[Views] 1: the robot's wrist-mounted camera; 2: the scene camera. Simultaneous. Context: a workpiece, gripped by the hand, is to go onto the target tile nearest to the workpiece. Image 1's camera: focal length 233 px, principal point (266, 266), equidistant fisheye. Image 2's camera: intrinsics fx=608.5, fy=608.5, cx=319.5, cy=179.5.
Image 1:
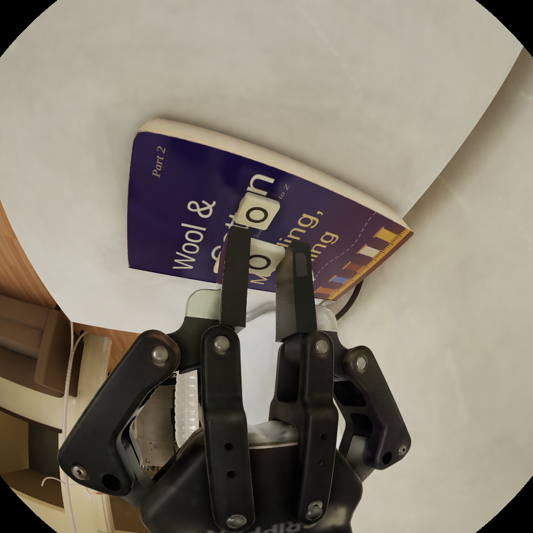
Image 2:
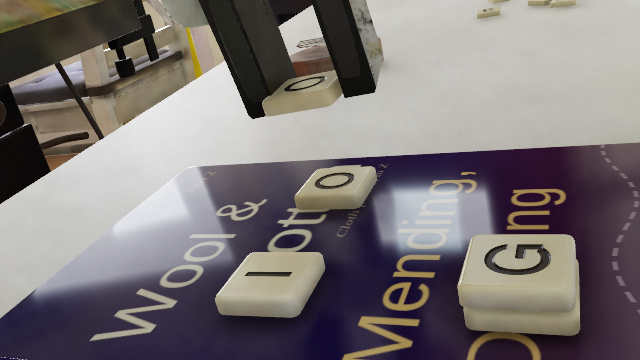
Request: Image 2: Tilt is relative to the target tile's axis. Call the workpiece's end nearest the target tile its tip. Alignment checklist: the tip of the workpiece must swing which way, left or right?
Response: left
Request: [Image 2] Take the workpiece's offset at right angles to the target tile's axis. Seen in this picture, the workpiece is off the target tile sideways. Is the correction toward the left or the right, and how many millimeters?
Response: Toward the right, 1.8 mm
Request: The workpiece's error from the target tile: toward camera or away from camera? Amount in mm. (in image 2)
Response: Toward camera, 2.6 mm.
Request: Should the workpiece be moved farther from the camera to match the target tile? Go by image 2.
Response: Yes
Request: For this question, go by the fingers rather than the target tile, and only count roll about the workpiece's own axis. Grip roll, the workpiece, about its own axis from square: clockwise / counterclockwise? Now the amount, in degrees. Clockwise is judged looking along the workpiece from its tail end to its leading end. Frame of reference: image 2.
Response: clockwise, 5°
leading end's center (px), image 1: (257, 255)
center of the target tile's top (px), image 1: (257, 214)
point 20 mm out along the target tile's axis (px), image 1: (260, 242)
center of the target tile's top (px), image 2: (335, 180)
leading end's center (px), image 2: (310, 99)
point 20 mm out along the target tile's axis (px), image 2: (320, 114)
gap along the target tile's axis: 25.3 mm
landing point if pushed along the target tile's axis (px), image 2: (329, 185)
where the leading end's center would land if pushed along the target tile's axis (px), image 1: (253, 218)
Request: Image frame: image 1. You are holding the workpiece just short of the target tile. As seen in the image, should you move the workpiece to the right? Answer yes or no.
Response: Yes
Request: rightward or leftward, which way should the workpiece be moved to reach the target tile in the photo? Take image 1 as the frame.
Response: rightward
